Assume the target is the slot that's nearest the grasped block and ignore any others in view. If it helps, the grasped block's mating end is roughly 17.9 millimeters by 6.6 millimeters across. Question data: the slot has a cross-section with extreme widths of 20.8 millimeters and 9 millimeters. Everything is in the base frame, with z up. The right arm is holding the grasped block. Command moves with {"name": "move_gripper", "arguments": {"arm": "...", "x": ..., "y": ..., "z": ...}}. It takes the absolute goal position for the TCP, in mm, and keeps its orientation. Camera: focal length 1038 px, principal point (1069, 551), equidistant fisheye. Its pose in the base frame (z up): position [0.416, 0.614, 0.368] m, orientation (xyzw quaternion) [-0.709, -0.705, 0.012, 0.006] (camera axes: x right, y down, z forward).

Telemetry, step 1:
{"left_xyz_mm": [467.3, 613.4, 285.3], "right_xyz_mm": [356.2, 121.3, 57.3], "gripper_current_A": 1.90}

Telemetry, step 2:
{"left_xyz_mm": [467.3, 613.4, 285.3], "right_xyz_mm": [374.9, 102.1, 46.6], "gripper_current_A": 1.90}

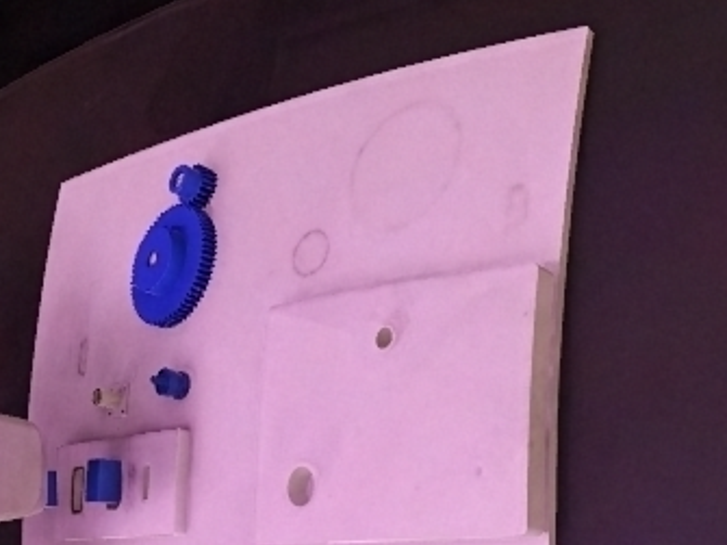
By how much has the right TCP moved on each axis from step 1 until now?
[18.7, -19.2, -10.7]
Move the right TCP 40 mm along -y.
{"name": "move_gripper", "arguments": {"arm": "right", "x": 374.9, "y": 62.1, "z": 46.6}}
